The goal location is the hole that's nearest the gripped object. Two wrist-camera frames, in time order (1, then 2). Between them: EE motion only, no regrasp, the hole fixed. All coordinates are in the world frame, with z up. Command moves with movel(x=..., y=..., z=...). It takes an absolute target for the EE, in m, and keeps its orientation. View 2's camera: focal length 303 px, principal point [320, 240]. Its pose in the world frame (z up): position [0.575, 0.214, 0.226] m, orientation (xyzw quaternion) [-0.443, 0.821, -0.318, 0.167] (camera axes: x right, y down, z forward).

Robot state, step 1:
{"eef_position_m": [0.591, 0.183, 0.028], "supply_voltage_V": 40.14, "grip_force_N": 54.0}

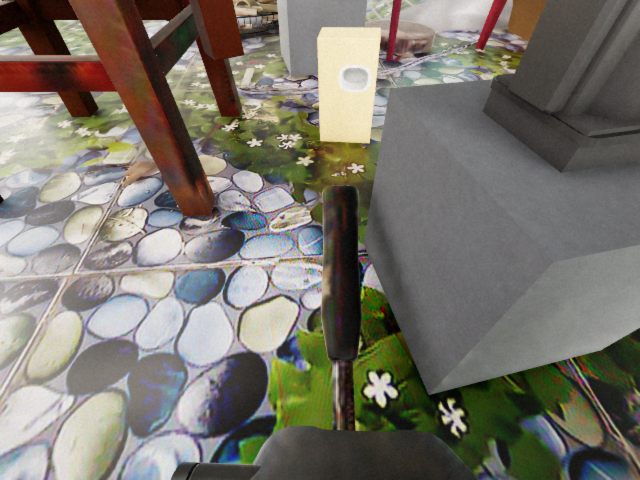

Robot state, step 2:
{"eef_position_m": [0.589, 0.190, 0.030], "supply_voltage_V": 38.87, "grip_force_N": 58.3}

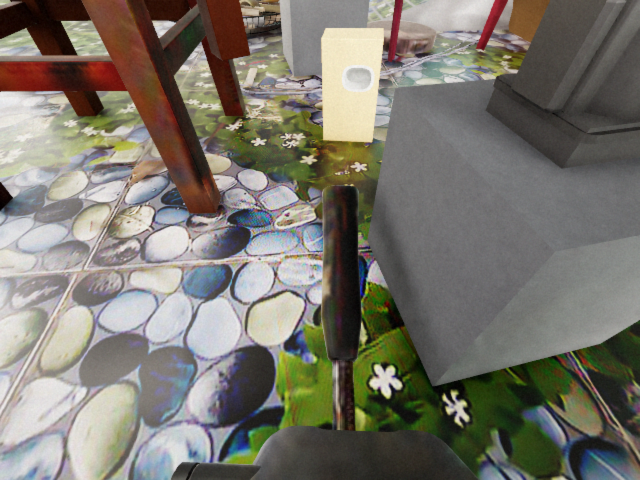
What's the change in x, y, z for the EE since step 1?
[-0.002, 0.007, 0.002]
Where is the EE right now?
[0.589, 0.190, 0.030]
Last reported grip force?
58.3 N
